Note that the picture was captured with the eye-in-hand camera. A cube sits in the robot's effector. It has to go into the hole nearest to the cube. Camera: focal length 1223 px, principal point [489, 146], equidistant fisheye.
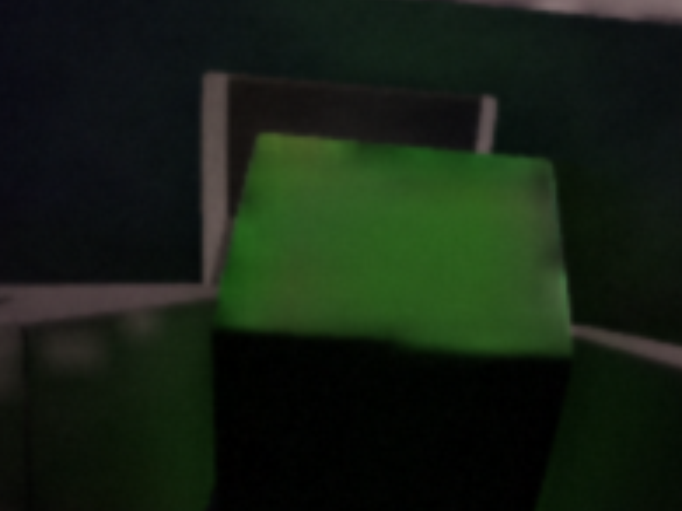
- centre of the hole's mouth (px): [341, 207]
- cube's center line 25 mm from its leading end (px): [381, 448]
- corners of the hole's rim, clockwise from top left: [201, 71], [498, 97], [466, 327], [203, 305]
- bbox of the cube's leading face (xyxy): [253, 128, 553, 372]
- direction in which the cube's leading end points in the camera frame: [-0.02, -0.54, 0.84]
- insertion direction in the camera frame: [-0.03, -0.51, 0.86]
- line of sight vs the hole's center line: 34 deg
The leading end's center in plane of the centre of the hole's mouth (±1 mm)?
no
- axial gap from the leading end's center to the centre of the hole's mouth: 5 mm
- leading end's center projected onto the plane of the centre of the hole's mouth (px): [395, 232]
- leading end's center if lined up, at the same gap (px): [337, 234]
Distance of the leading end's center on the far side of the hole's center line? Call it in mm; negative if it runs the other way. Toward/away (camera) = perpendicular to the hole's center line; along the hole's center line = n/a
2
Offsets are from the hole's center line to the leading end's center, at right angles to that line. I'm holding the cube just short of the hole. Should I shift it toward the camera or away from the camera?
I should shift it toward the camera.
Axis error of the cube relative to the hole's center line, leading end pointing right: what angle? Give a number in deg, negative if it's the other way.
0
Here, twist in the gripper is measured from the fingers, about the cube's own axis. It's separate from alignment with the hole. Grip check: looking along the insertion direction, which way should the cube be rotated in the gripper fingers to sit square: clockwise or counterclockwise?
Clockwise
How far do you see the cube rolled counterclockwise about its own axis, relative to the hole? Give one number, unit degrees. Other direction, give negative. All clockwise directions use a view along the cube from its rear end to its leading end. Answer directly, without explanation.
0
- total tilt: 2 deg
